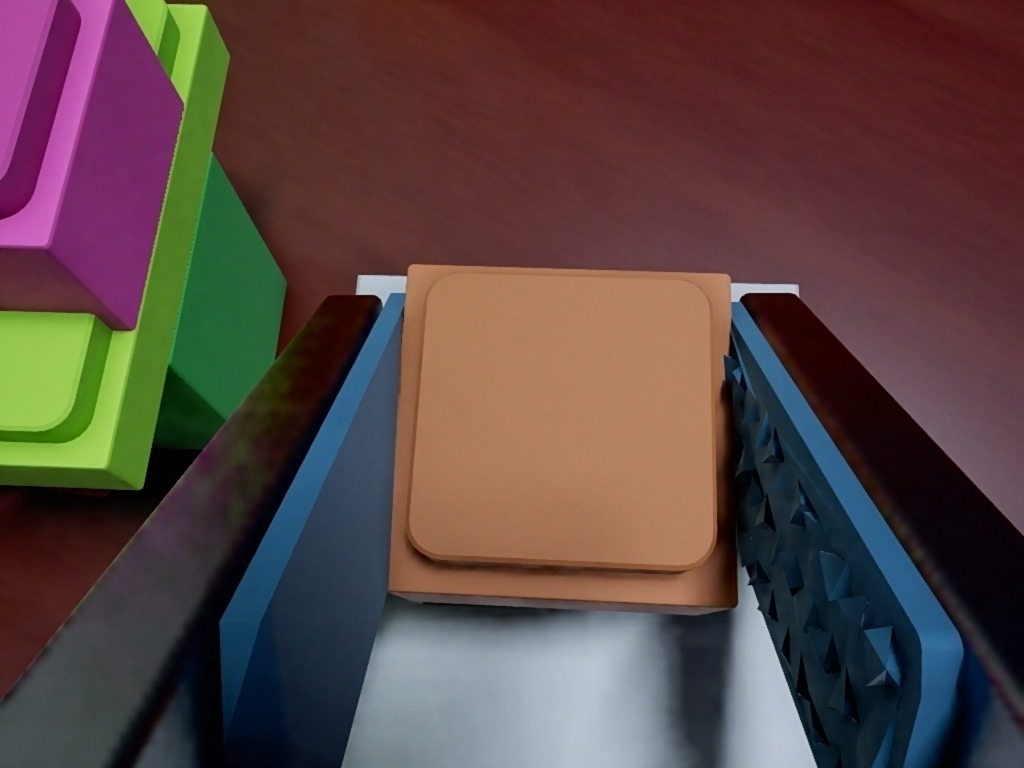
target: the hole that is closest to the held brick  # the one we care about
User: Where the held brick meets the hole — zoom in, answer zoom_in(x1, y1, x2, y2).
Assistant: zoom_in(250, 110, 820, 680)
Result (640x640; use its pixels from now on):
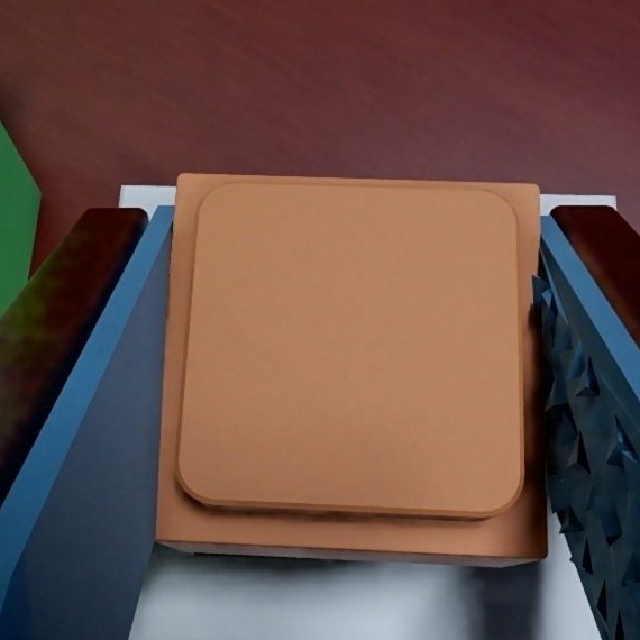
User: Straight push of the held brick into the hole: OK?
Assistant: Not yet. Swing the held brick's top 4.6° farther from the camera, pivoting on its leading end. Shift the held brick 2 mm farther from the camera. Then push it straight in.
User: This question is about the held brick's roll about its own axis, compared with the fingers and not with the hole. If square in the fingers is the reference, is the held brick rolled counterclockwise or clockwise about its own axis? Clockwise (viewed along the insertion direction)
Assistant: clockwise
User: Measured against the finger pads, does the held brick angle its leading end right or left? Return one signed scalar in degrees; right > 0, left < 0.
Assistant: +0.1
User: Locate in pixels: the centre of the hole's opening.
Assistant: [349, 395]
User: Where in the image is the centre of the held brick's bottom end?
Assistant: [347, 398]
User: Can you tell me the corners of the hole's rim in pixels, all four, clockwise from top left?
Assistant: [201, 245], [504, 253], [518, 566], [176, 554]
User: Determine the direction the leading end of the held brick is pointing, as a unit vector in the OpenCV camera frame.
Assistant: [0.04, 0.29, 0.96]
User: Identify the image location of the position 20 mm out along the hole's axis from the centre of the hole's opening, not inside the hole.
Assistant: [355, 333]
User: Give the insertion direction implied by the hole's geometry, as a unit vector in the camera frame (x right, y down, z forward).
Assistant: [0.03, 0.36, 0.93]
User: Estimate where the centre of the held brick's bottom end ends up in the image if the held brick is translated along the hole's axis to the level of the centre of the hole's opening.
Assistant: [345, 415]
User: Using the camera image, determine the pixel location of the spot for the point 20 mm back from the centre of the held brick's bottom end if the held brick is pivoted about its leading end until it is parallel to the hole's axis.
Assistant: [353, 331]
